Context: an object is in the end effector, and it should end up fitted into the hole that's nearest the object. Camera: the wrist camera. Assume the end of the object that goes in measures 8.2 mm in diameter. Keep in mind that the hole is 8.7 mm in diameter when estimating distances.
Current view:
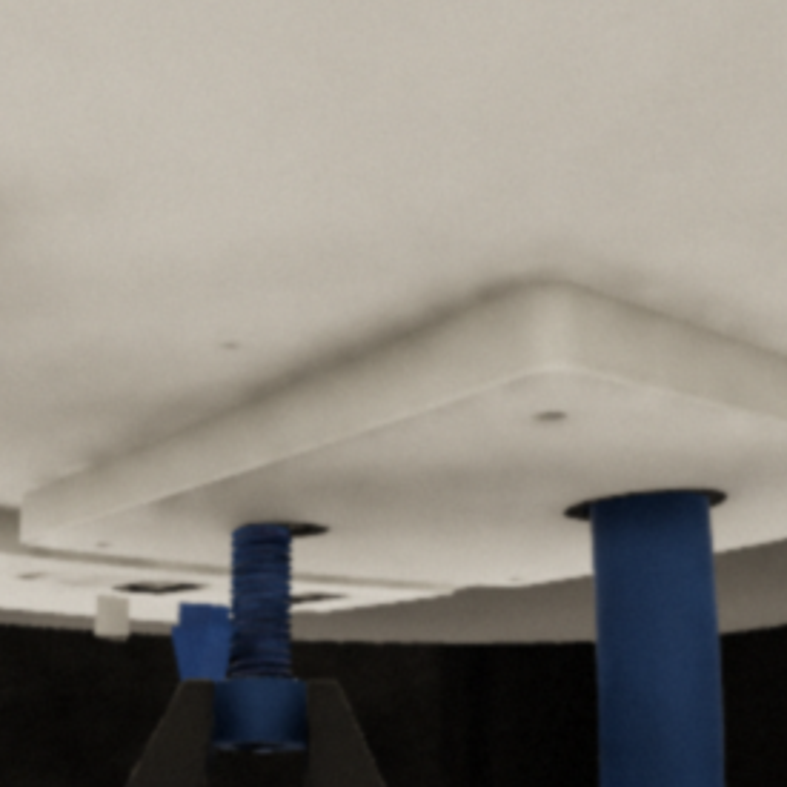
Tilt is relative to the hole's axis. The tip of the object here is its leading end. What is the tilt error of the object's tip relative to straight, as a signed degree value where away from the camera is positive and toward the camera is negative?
+8°
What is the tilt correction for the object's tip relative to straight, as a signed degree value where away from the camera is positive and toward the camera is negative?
-8°
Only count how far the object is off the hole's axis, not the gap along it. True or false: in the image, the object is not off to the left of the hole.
False
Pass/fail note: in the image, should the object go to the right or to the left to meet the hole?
To the right
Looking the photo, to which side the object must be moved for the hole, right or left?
Right
